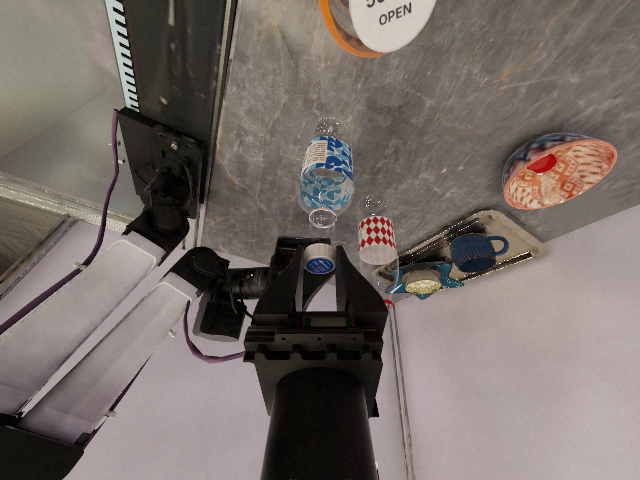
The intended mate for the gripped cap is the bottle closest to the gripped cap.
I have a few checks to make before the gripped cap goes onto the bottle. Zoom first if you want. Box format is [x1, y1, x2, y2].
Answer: [280, 200, 380, 300]
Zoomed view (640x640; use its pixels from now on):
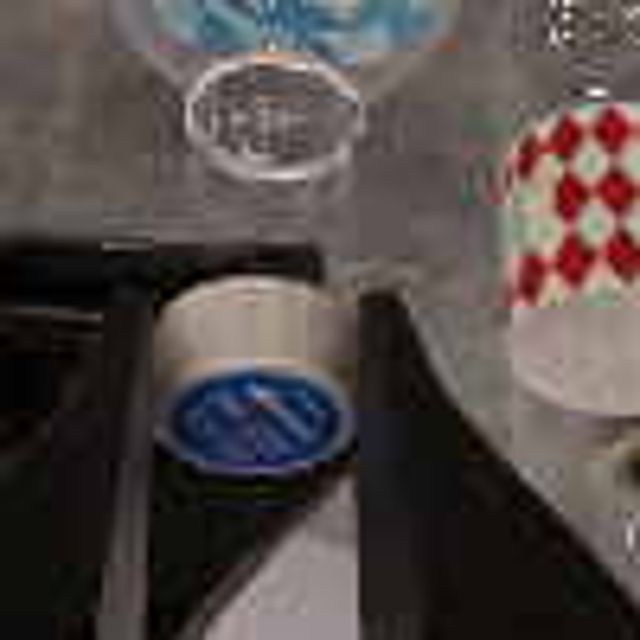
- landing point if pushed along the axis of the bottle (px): (268, 193)
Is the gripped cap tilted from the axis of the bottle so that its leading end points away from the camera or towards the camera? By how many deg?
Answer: away, 3.6°
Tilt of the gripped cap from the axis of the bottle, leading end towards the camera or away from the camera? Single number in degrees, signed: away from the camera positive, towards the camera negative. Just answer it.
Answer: 3.6
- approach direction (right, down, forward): [0.07, -0.80, 0.60]
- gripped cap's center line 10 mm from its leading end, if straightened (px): (250, 398)
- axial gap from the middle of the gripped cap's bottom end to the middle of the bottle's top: 28.3 mm
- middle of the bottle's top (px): (267, 193)
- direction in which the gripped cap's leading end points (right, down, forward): [0.00, -0.76, 0.64]
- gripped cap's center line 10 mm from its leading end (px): (255, 395)
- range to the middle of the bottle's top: 22.7 cm
